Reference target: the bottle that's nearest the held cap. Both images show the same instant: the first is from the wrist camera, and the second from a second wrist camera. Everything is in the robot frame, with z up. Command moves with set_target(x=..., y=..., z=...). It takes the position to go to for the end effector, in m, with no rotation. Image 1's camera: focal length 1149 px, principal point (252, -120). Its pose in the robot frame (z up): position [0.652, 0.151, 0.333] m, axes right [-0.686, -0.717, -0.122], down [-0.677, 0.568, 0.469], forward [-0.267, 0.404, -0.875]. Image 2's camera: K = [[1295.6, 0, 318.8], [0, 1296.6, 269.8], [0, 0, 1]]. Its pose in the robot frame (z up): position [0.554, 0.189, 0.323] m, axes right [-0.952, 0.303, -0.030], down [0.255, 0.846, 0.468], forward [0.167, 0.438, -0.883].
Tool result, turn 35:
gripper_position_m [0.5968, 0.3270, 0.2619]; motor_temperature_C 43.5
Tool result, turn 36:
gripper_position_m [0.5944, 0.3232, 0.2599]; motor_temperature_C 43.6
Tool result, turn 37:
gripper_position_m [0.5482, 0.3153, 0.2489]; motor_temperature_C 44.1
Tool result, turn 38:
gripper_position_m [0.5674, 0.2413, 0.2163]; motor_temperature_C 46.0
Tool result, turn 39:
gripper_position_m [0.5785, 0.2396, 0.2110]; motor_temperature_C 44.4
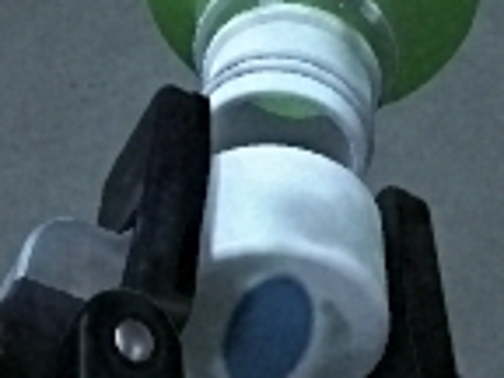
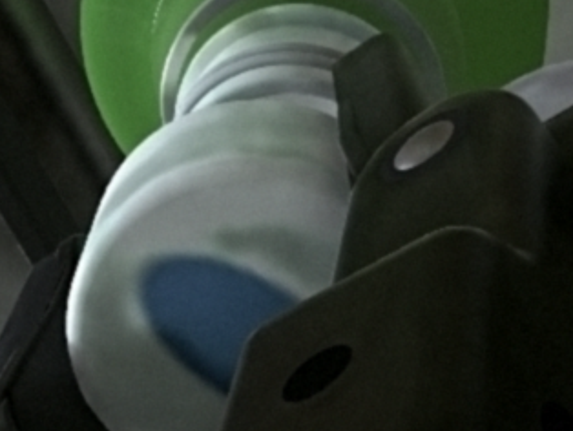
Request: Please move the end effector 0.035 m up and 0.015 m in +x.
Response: set_target(x=0.5935, y=0.2396, z=0.2460)

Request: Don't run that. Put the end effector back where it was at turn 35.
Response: set_target(x=0.5968, y=0.3270, z=0.2619)

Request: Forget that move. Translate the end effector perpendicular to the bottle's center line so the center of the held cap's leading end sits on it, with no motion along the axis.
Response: set_target(x=0.5770, y=0.2415, z=0.2110)
